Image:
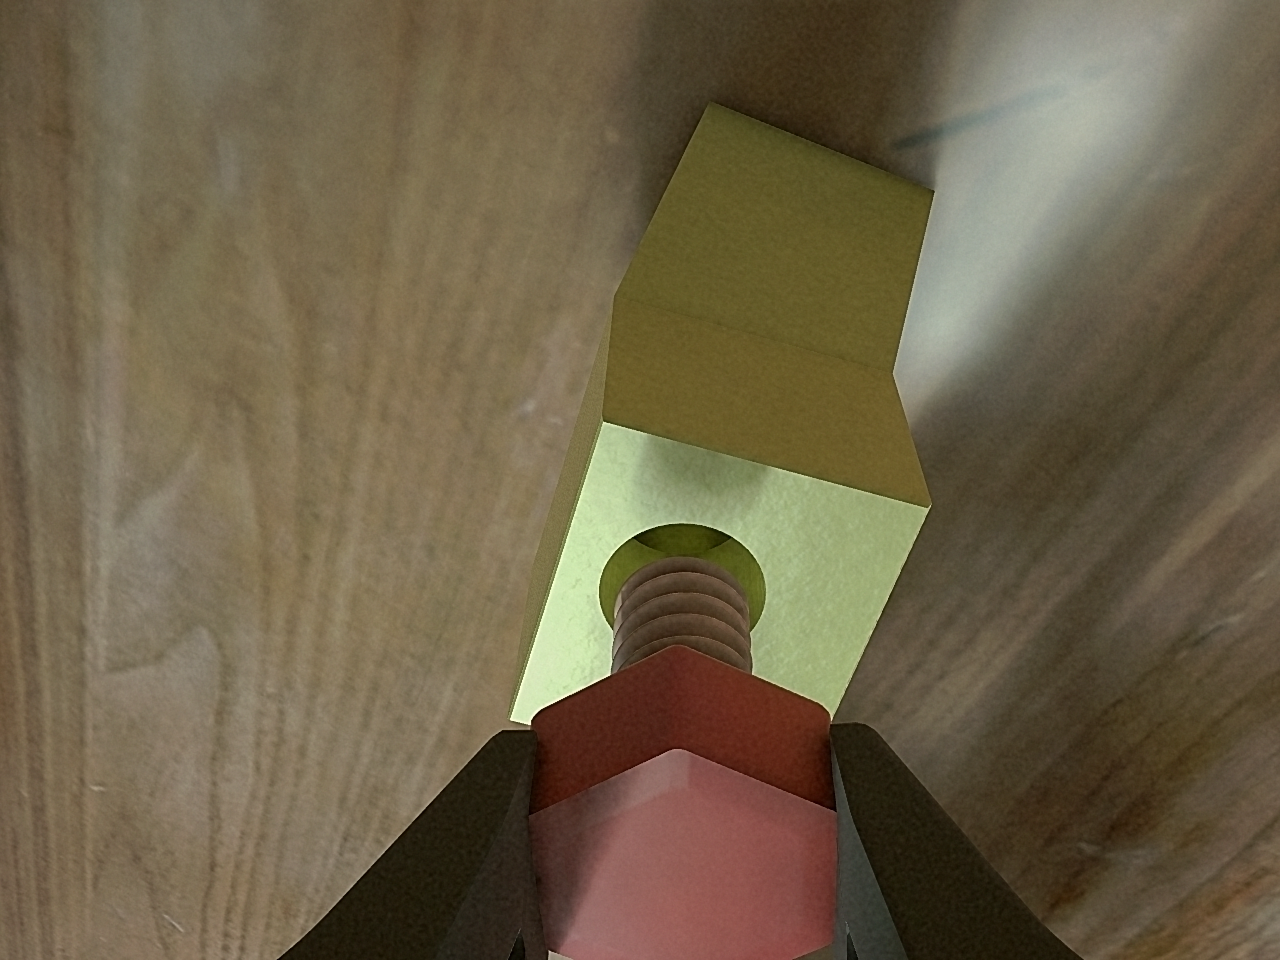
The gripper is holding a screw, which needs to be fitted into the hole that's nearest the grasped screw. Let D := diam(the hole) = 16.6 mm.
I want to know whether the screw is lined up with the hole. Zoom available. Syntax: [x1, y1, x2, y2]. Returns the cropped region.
[380, 170, 1170, 960]
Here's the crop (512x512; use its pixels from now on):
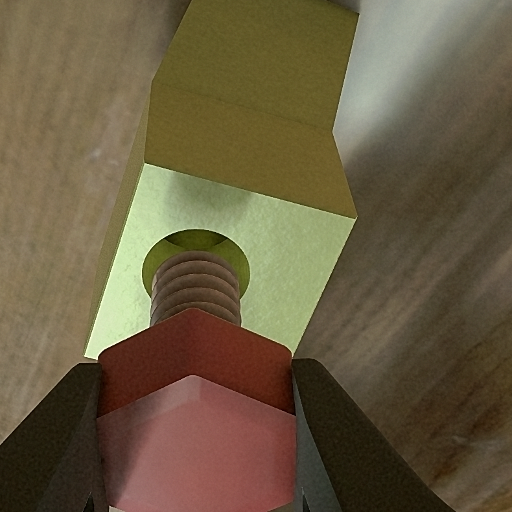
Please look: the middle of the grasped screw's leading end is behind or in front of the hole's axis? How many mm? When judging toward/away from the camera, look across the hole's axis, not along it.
in front, 5.5 mm
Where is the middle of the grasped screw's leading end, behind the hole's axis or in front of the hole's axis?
in front
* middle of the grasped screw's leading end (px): [195, 282]
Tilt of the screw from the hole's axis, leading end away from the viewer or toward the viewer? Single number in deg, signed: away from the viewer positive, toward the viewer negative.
-1
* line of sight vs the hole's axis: 35°
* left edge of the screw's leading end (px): [152, 282]
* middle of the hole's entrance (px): [195, 275]
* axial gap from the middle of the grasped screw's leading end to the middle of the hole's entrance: 9.8 mm
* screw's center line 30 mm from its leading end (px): [196, 440]
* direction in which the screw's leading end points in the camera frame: [0.02, -0.52, 0.85]
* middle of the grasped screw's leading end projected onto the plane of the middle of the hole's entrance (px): [195, 244]
